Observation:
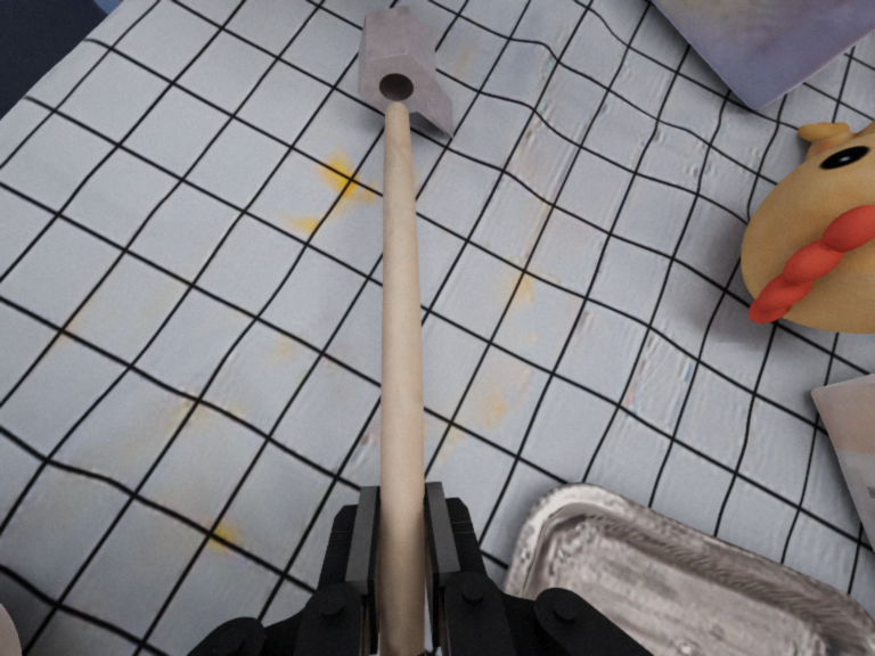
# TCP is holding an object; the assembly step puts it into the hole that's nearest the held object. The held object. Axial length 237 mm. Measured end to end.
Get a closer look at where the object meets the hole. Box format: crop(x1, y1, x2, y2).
crop(290, 30, 470, 210)
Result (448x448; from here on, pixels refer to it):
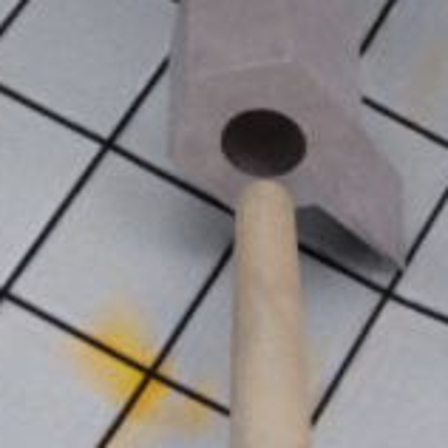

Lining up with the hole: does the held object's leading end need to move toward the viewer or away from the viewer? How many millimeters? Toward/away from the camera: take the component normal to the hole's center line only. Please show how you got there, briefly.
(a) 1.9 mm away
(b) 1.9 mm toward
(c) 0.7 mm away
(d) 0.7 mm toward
Leading end at [264, 204], hole at [263, 145]
Gap along the axis ≈ 12.6 mm
Pushed straight in, it lands at [264, 153]
Its miss has a component of 7.6 px away from the viewer
Scale that way ≈ 3.99 px/mm
Offset = 7.6 / 3.99 = 1.9 mm
Answer: b

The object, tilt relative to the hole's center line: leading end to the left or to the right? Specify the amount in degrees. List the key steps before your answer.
Leading end at [264, 204]
50 mm back along its center line: [266, 383]
If it were straight, that would be at [267, 425]
The difference has a component of 0.5 px to the left
At about 5.37 px/mm, that's 0.5 / 5.37 = 0.1 mm
Its rear end leans asin(0.1 / 50) = 0° that way
Answer: 0°

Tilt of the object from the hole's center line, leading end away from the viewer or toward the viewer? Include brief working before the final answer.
Leading end at [264, 204]
50 mm back along its center line: [266, 383]
If it were straight, that would be at [267, 425]
The difference has a component of 35.5 px toward the viewer
At about 3.01 px/mm, that's 35.5 / 3.01 = 11.8 mm
Its rear end leans asin(11.8 / 50) = 14° that way, so its leading end points away from the viewer
Answer: away
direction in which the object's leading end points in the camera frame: [-0.05, -0.90, 0.44]
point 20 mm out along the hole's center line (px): [264, 228]
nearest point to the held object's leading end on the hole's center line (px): [264, 197]
